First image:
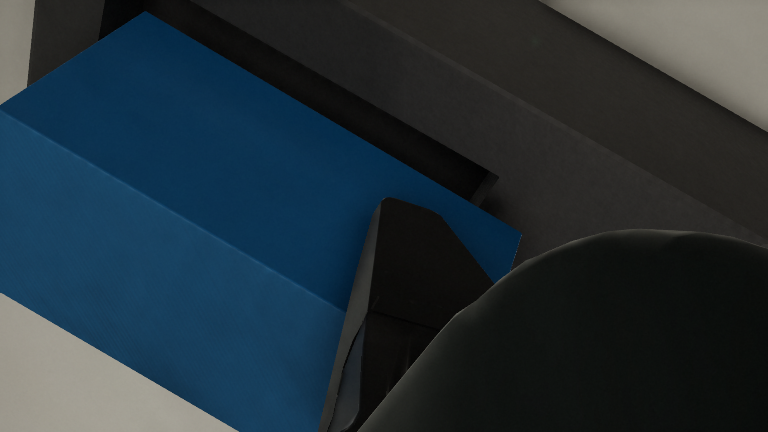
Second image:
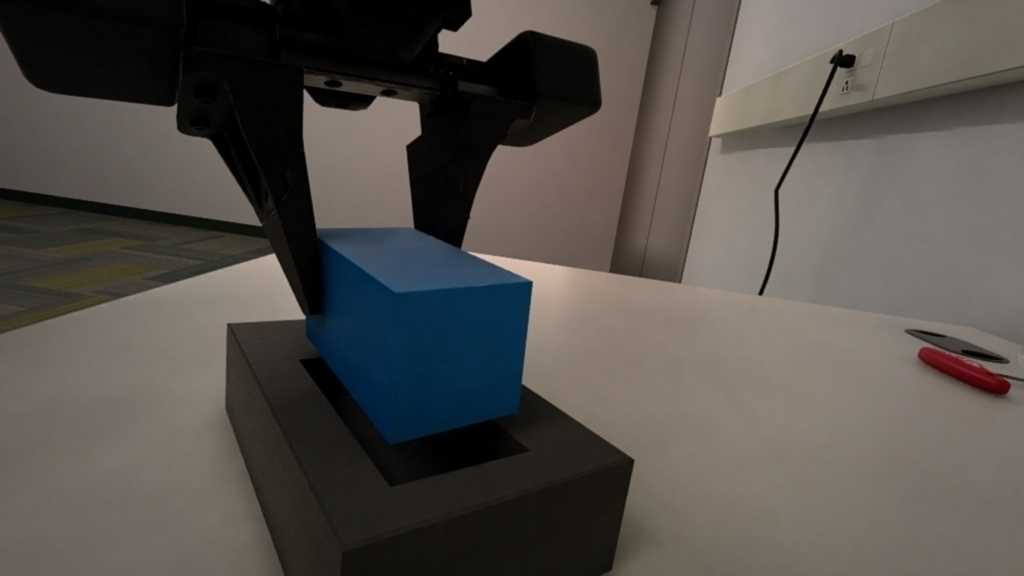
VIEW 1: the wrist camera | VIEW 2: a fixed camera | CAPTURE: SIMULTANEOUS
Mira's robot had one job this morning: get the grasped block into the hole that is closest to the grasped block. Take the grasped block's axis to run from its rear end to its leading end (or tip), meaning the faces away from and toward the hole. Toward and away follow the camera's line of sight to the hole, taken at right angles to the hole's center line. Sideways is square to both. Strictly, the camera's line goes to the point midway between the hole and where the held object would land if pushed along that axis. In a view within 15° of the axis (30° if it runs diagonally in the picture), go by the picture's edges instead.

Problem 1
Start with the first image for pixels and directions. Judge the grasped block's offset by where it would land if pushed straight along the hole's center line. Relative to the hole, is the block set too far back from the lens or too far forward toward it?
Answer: Too far back from the lens, 1.6 mm.
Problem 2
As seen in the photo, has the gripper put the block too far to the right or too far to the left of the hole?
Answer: It has put it too far to the right.
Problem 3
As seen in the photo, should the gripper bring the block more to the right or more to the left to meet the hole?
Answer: It should bring it more to the left.
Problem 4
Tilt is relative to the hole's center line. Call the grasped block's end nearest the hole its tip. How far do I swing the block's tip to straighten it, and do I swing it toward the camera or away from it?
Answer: 3°, toward the camera
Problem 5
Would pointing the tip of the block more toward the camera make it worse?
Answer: No
